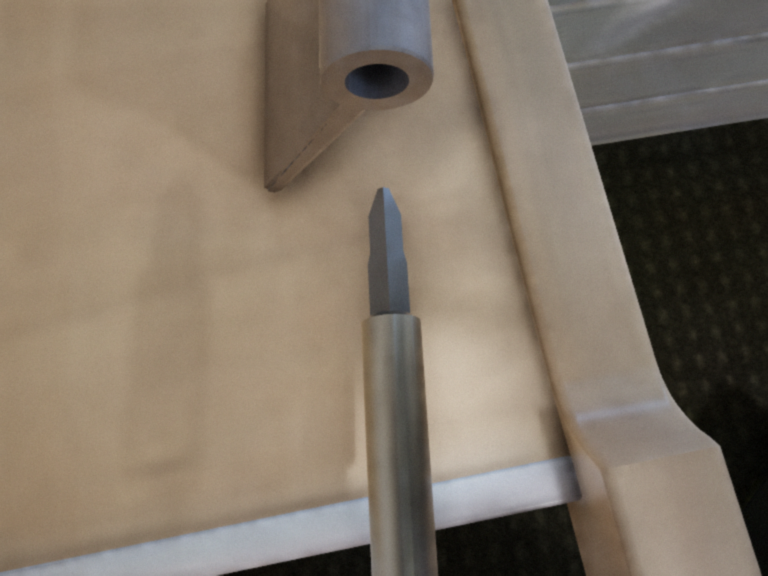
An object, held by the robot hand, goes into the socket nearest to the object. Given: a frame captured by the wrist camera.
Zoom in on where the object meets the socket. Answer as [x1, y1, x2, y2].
[180, 0, 600, 420]
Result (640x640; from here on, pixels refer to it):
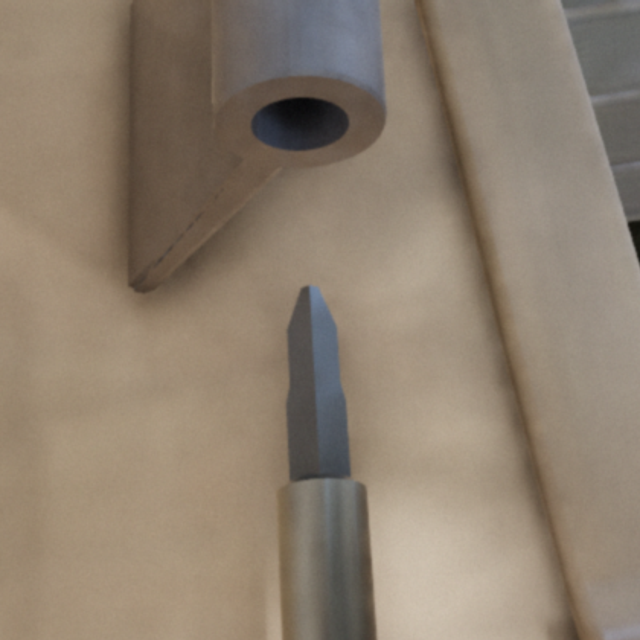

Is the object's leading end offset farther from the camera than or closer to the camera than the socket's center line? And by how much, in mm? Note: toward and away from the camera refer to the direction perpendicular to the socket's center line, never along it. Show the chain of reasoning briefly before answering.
Leading end at (309, 289), socket at (300, 125)
Gap along the axis ≈ 14.4 mm
Pushed straight in, it lands at (304, 164)
Its miss has a component of 39.6 px farther from the camera
Scale that way ≈ 5.07 px/mm
Offset = 39.6 / 5.07 = 7.8 mm
=> Farther, 7.8 mm

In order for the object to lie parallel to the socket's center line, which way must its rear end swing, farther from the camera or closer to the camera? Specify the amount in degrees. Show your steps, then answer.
If it were straight, the object would be seen about 66° from end-on
It's seen about 64° from end-on
Its rear end leans 66 - 64 = 2° closer to the camera, so its leading end points farther from the camera
=> Farther, 2°

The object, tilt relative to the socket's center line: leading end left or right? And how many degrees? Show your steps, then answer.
Leading end at (309, 289)
30 mm back along its center line: (325, 575)
If it were straight, that would be at (321, 577)
The difference has a component of 4.3 px right
At about 10.5 px/mm, that's 4.3 / 10.5 = 0.4 mm
Its rear end leans asin(0.4 / 30) = 1° that way, so its leading end points left
=> Left, 1°

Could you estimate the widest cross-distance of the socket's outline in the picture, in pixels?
98 px

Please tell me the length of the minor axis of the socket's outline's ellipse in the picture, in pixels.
53 px

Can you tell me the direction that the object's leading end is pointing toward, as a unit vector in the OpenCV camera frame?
[-0.05, -0.95, 0.32]
